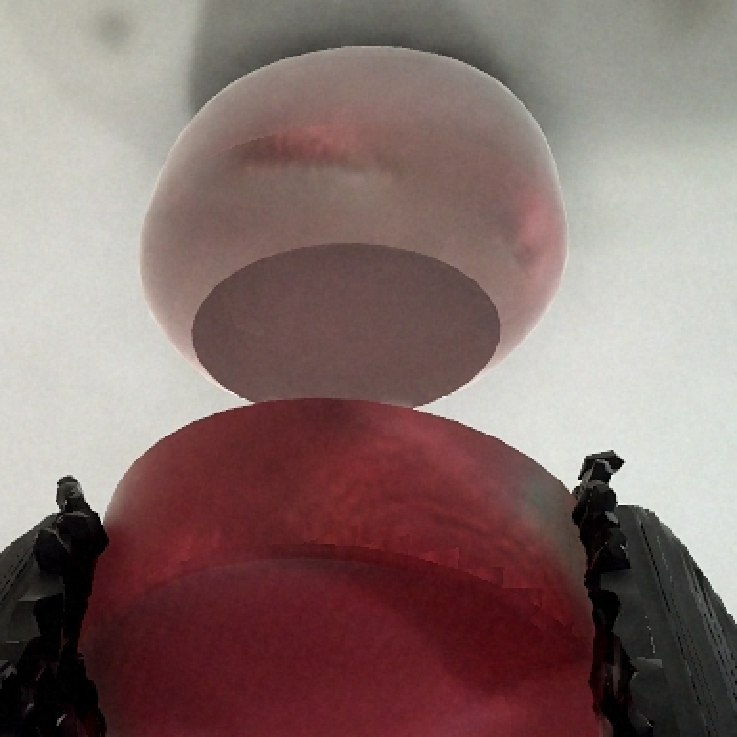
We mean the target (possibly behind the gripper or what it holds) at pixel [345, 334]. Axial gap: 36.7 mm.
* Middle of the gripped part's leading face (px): (349, 557)
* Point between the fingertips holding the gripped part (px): (350, 554)
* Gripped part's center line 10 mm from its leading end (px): (339, 670)
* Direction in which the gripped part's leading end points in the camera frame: [0.09, -0.62, 0.78]
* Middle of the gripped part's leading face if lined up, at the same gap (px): (329, 644)
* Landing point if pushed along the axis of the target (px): (363, 253)
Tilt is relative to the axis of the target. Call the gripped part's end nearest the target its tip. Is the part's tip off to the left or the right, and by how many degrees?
The right, 2°
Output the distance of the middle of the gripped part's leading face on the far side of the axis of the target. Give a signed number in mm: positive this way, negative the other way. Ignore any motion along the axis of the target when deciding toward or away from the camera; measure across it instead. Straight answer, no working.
-9.1
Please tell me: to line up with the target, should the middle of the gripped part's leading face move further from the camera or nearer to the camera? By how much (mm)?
Further, 9.1 mm
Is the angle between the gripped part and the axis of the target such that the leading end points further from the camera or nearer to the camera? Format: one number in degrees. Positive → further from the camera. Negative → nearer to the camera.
-1
